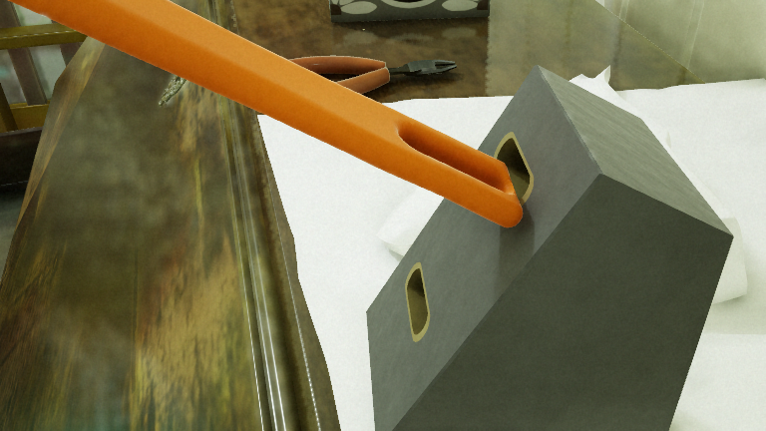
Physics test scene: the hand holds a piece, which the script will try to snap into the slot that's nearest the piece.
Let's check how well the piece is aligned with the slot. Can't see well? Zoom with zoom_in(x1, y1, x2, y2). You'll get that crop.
zoom_in(200, 11, 620, 431)
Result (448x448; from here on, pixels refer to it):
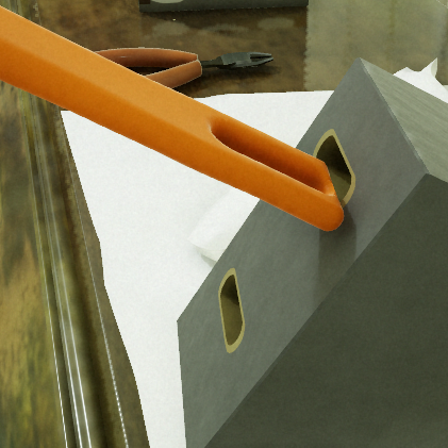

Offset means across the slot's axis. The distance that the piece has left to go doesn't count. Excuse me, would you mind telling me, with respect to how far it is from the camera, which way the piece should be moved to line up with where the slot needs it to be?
Farther from the camera

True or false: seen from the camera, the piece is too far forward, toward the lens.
True

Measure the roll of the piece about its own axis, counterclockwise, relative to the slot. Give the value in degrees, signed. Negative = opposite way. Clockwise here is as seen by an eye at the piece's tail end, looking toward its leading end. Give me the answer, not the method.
-1

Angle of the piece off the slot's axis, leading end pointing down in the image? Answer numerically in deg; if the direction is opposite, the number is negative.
+1

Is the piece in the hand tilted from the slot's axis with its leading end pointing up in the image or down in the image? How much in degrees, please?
1° down

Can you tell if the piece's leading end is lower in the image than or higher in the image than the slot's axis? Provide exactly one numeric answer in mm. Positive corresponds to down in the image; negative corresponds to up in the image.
+6.2

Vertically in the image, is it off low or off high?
Low

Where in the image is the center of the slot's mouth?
[332, 169]

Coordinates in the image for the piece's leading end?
[332, 199]

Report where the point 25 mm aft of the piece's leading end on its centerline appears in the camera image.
[233, 155]

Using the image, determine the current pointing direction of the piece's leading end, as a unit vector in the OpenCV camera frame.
[0.87, 0.36, 0.33]

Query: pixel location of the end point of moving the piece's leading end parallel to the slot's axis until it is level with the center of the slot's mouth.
[337, 202]

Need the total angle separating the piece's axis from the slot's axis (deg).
1
